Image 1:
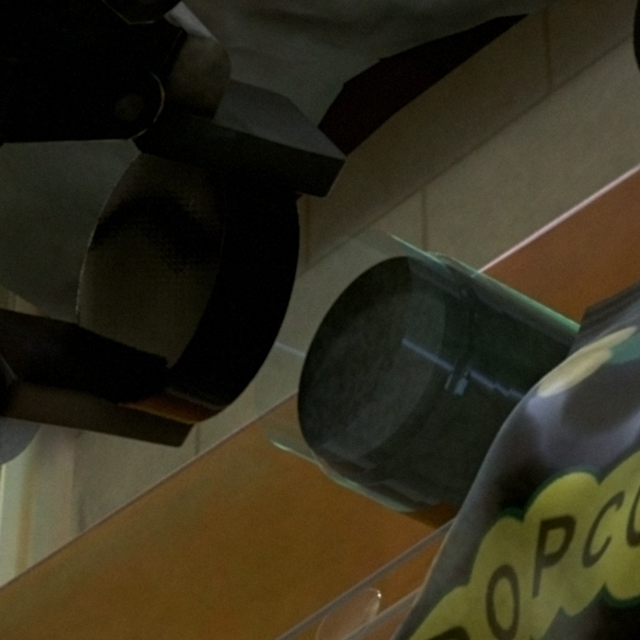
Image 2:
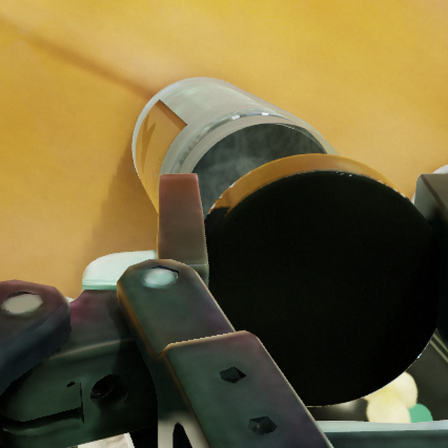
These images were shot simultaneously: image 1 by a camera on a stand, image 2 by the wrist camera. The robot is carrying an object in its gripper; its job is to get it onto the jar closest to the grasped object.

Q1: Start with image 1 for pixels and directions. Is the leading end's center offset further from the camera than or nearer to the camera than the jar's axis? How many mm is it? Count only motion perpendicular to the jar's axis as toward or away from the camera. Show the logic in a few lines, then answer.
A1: Image 1: leading end at [218, 285], jar at [369, 357]
Image 2: leading end at [309, 268], jar at [261, 204]
Let g be the gap along the axis, d the offset away from image 1's camera, and s the offset downward in image 1
s ≈ 0.4 mm
In image 1 it looks 26.1 mm out along the axis: 0.83 g + 0.55 d = 26.1
In image 2 it looks 14.9 mm out along the axis: 0.33 g - 0.85 d - 0.4 s = 14.9
Solving: g = 34.3 mm, d = -4.4 mm
=> 4.4 mm nearer
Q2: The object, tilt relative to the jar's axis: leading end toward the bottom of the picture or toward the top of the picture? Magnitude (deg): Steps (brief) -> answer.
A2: Leading end at [218, 285]
10 mm back along its center line: [164, 269]
If it were straight, that would be at [168, 261]
The difference has a component of 9.2 px toward the bottom of the picture
At about 6.45 px/mm, that's 9.2 / 6.45 = 1.4 mm
Its tail end leans asin(1.4 / 10) = 8° that way, so its leading end points toward the top of the picture
=> 8 degrees up
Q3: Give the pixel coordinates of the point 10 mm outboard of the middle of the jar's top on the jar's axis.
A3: [323, 334]
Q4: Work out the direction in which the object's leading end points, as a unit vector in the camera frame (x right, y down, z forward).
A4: [0.83, 0.24, 0.50]
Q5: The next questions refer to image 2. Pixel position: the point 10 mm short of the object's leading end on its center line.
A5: [318, 288]
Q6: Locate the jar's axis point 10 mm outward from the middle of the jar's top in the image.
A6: [272, 215]
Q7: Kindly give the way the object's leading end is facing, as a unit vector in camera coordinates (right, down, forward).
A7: [-0.05, -0.28, 0.96]
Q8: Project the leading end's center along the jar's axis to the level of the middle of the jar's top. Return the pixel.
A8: [265, 222]
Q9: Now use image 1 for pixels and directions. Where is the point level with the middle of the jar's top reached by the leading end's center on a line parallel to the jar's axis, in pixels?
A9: [381, 366]
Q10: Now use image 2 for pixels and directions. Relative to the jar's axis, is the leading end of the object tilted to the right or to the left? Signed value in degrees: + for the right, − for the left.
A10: 8
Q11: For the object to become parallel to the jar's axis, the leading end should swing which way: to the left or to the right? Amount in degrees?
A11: 8 degrees left
